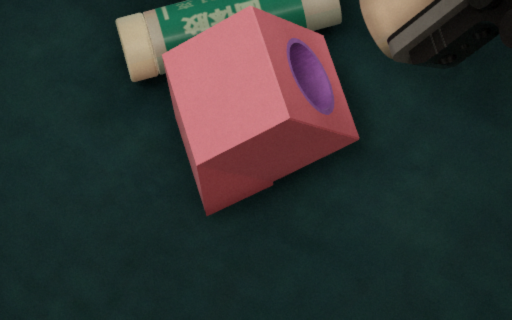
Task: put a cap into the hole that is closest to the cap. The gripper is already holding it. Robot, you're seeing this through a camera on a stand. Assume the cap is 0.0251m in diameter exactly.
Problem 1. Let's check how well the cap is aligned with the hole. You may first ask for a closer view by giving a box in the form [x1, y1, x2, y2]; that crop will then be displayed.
[250, 0, 500, 250]
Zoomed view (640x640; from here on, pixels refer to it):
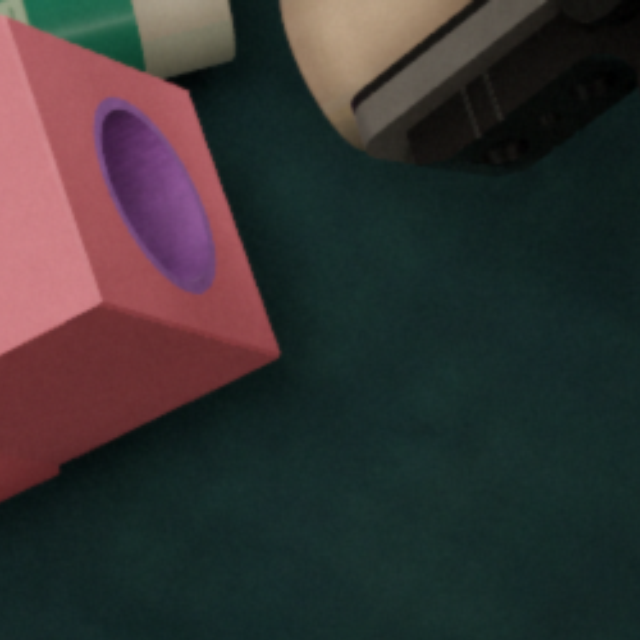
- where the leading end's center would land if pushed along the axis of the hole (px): (138, 164)
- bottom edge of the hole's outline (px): (199, 279)
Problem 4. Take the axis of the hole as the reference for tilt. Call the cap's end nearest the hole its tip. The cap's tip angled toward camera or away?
toward
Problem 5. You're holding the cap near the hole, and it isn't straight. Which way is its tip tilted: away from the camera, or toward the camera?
toward
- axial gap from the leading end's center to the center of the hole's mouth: 30.4 mm
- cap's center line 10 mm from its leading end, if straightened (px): (392, 31)
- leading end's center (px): (328, 64)
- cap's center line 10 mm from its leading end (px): (394, 32)
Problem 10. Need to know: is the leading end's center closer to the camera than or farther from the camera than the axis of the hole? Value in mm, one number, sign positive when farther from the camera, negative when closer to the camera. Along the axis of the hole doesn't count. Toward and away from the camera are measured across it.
-0.6
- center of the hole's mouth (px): (155, 195)
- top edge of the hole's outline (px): (111, 110)
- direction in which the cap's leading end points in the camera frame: [-0.83, 0.39, 0.40]
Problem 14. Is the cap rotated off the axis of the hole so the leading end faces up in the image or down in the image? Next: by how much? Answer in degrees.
1 degree up
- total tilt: 2 degrees
